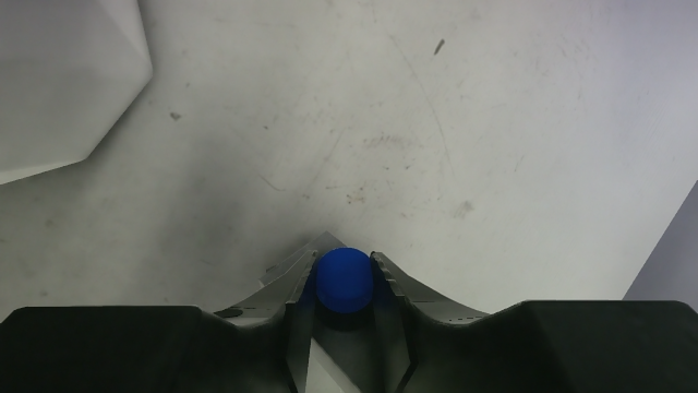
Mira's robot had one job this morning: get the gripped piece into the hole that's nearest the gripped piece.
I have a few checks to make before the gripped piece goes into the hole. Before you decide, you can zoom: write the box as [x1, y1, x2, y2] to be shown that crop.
[300, 230, 430, 360]
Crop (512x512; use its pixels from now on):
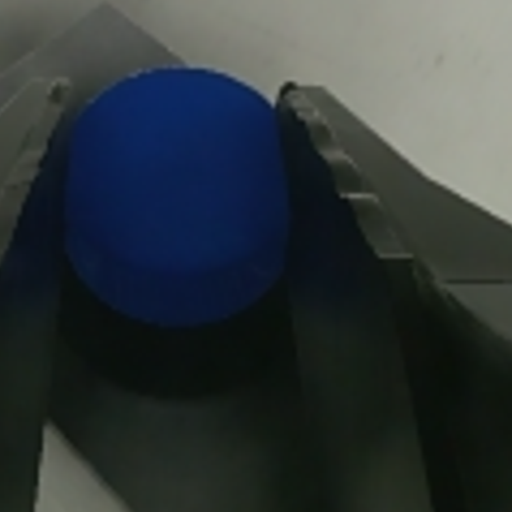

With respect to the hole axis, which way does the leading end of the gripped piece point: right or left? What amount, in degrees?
0°

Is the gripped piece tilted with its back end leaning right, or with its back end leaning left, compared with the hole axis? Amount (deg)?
0°

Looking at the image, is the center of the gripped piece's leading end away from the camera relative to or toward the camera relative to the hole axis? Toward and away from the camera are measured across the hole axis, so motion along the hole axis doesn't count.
Away

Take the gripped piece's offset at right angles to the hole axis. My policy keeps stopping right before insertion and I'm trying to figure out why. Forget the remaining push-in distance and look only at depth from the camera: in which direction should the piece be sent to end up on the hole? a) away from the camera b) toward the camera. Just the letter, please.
b
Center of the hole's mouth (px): [178, 266]
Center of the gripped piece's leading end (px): [179, 212]
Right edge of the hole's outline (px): [310, 269]
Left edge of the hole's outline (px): [47, 264]
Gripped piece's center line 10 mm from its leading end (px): [180, 169]
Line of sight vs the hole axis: 30°
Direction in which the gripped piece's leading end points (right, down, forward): [-0.02, 0.75, 0.66]
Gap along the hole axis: 1.5 mm
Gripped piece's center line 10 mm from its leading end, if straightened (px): [180, 168]
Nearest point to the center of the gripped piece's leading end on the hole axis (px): [179, 260]
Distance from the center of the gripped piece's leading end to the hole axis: 6.8 mm
